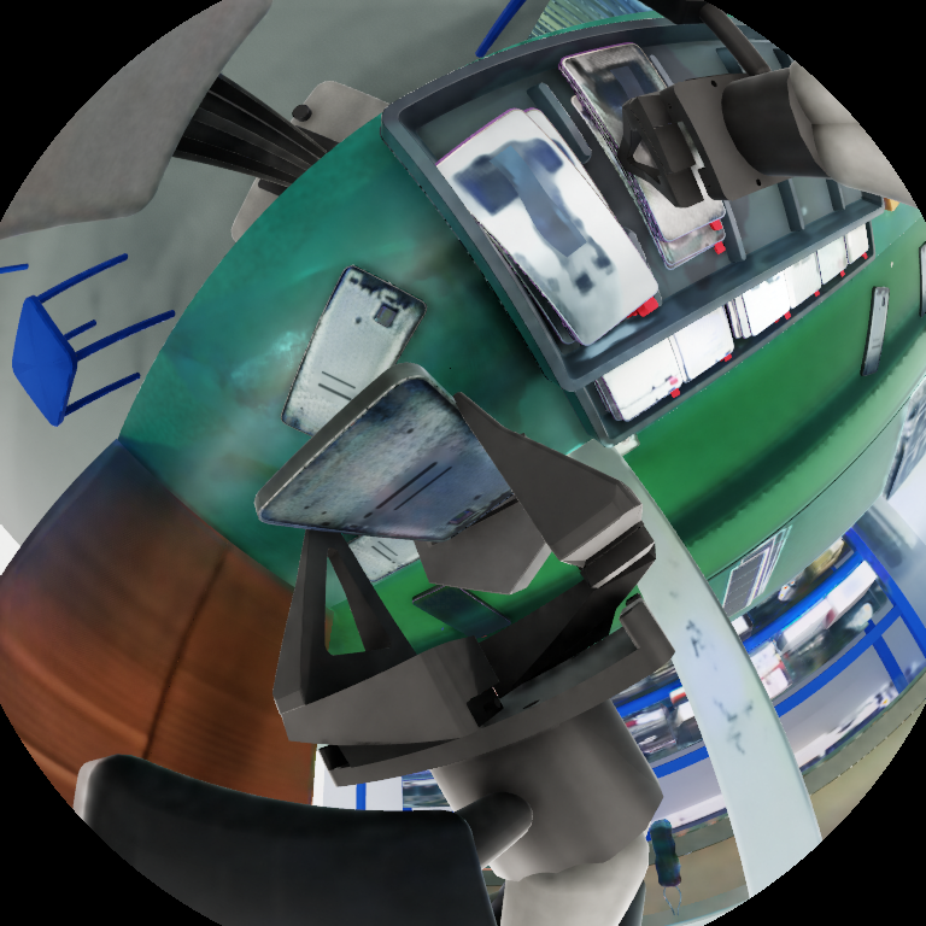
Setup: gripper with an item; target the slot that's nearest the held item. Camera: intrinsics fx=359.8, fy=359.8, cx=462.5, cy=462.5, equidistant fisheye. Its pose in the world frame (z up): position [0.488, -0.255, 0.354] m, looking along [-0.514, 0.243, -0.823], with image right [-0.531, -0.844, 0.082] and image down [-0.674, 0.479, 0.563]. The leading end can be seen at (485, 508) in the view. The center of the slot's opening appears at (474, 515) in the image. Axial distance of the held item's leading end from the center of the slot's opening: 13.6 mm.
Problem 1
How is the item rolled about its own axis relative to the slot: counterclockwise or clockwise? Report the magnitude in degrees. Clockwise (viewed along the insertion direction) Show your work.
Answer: Across its leading end, its midline runs from (446, 535) to (526, 479)
Matched to the slot, that would run from (444, 529) to (529, 485)
So it's rolled about 8° counterclockwise
Final answer: 8 deg counterclockwise
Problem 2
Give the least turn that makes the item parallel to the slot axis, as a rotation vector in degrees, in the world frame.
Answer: [-1, 1, 1]
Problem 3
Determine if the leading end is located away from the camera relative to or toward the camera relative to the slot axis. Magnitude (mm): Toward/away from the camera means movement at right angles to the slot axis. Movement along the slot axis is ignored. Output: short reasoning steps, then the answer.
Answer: Leading end at (485, 508), slot at (474, 515)
Gap along the axis ≈ 13.6 mm
Pushed straight in, it lands at (491, 510)
Its miss has a component of 15.2 px toward the camera
Scale that way ≈ 1.27 px/mm
Offset = 15.2 / 1.27 = 12.0 mm
Final answer: 12.0 mm toward
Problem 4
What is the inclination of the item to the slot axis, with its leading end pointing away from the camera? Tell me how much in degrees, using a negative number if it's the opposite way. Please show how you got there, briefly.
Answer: If it were straight, the item would be seen about 20° from end-on
It's seen about 19° from end-on
Its rear end leans 20 - 19 = 1° toward the camera, so its leading end points away from the camera
Final answer: 1
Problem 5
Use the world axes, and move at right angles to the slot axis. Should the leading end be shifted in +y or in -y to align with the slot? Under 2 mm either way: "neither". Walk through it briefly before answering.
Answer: Move down in the image ≈ 7.1 mm, along [-0.42, 0.68, 0.60]
Move away from the camera ≈ 12.0 mm, along [0.39, 0.74, -0.55]
y: 7.1 × 0.68 + 12.0 × 0.74 = 13.7 mm
Final answer: +y
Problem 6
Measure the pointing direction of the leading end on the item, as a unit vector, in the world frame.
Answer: [-0.81, 0.02, -0.58]
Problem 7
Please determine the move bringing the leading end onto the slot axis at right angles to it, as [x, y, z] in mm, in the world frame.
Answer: [1.7, 13.6, -2.4]
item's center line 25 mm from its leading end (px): (473, 504)
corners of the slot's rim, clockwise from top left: (426, 531), (519, 482), (526, 497), (432, 545)
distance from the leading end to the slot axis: 13.9 mm
